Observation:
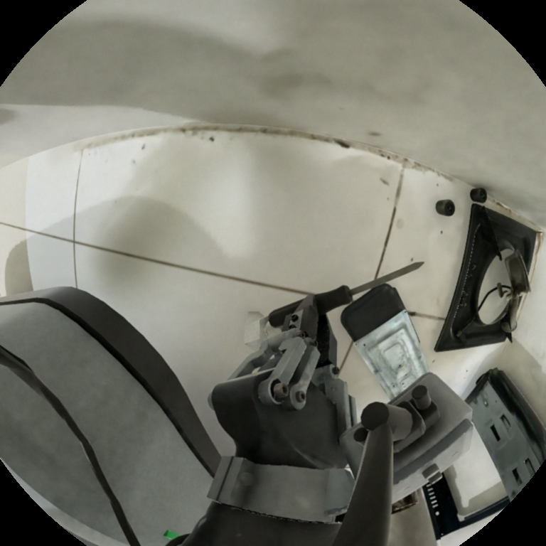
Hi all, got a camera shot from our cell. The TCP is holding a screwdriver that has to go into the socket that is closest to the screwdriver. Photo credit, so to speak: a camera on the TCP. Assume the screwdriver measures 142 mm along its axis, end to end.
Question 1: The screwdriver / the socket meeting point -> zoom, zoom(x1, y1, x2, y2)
zoom(240, 280, 340, 380)
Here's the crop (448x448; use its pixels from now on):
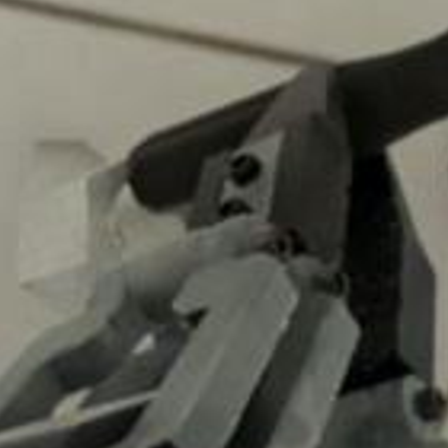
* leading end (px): (148, 180)
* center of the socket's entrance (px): (148, 227)
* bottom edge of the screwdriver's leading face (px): (160, 216)
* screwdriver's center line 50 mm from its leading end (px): (345, 112)
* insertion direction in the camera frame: [-0.60, 0.41, 0.69]
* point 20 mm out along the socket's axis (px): (208, 204)
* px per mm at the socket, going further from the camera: 3.6
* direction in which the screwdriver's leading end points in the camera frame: [-0.73, 0.37, 0.58]
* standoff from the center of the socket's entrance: 2.4 mm
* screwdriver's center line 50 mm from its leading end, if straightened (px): (315, 107)
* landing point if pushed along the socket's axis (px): (141, 183)
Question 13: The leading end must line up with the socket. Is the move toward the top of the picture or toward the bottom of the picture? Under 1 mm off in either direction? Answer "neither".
down
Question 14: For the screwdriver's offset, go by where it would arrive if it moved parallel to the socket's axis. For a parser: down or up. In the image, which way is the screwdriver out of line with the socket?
up
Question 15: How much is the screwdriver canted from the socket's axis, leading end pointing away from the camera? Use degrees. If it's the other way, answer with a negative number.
-10
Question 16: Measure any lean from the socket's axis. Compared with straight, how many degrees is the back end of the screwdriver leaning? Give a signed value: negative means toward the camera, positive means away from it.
+10°
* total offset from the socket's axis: 9.7 mm
